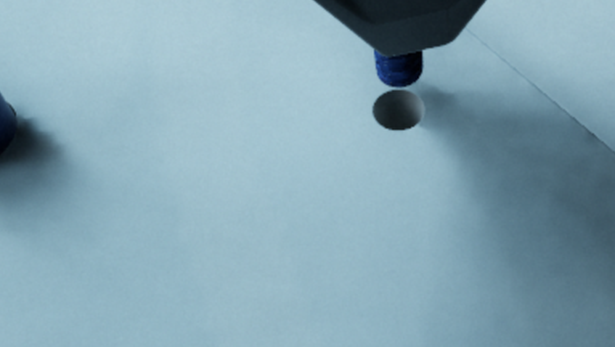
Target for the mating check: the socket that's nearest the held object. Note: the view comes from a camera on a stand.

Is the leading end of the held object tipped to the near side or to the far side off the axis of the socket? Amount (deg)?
7° to the far side
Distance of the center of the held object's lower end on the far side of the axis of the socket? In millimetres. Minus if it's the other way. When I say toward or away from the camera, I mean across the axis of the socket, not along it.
4.1
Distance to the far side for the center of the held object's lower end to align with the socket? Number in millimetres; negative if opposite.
-4.1
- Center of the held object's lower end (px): [399, 67]
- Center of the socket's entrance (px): [398, 109]
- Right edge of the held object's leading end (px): [423, 66]
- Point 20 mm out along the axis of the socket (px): [395, 34]
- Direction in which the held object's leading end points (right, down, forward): [-0.05, 0.53, 0.85]
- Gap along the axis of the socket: 6.6 mm
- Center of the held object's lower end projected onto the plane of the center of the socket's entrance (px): [400, 91]
